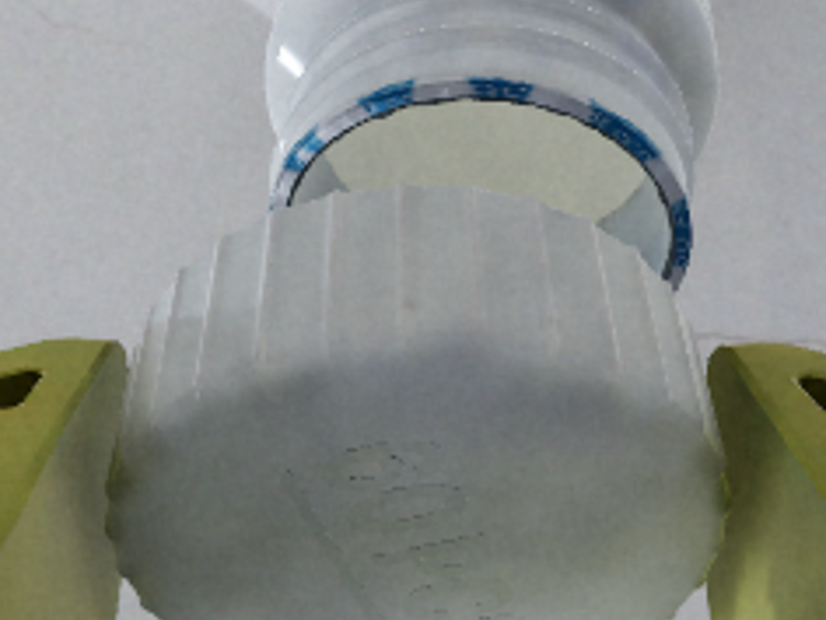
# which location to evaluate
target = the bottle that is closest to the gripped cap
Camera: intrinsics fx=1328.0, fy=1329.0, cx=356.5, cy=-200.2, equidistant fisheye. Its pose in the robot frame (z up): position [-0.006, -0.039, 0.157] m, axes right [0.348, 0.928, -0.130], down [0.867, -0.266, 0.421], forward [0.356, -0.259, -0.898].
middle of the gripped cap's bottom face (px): (415, 401)
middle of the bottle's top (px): (478, 251)
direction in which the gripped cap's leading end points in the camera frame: [0.02, -0.35, 0.94]
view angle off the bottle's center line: 44 degrees
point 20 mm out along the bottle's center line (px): (461, 440)
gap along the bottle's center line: 16.0 mm

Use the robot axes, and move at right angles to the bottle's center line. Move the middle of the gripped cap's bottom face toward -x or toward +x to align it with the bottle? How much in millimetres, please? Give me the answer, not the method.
+x, 0.6 mm

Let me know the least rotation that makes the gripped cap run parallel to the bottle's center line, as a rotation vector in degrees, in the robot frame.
[8, 2, 0]

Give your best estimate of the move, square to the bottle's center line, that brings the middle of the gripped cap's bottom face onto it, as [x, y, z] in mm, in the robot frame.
[0.6, 3.6, 0.0]

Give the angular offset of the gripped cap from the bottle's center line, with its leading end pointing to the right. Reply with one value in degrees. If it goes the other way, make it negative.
-6

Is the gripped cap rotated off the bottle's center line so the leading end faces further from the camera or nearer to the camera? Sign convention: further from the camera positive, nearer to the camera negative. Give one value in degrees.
+5

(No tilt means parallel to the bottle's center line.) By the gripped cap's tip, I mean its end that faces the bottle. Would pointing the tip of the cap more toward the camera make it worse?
No
